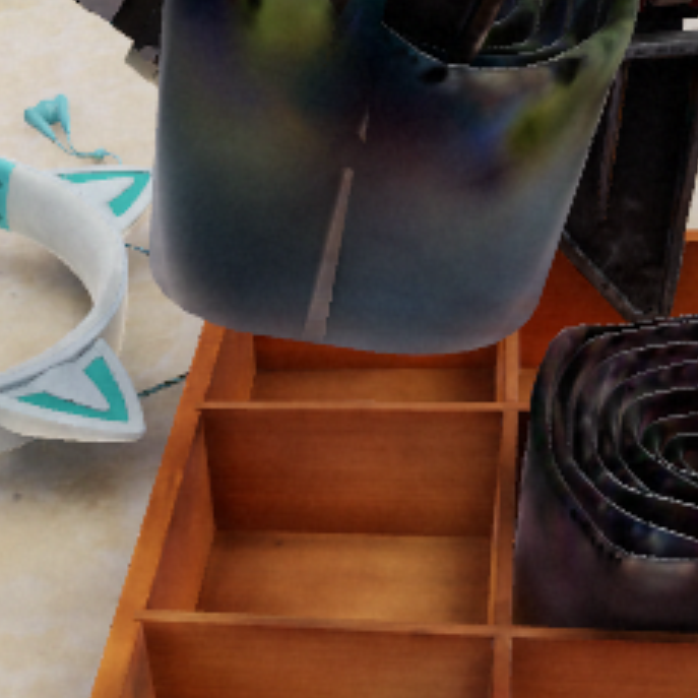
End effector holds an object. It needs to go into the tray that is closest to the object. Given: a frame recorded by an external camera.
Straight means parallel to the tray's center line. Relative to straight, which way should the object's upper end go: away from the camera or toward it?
Its upper end should go away from the camera.
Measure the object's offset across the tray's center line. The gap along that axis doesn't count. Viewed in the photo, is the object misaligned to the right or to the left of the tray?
Right
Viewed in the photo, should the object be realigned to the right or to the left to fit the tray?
Left
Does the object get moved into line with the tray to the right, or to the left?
left
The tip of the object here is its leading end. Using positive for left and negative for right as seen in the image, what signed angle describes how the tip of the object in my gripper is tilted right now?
11°
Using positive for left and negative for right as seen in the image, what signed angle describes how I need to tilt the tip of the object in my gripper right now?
-11°
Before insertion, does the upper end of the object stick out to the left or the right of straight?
right
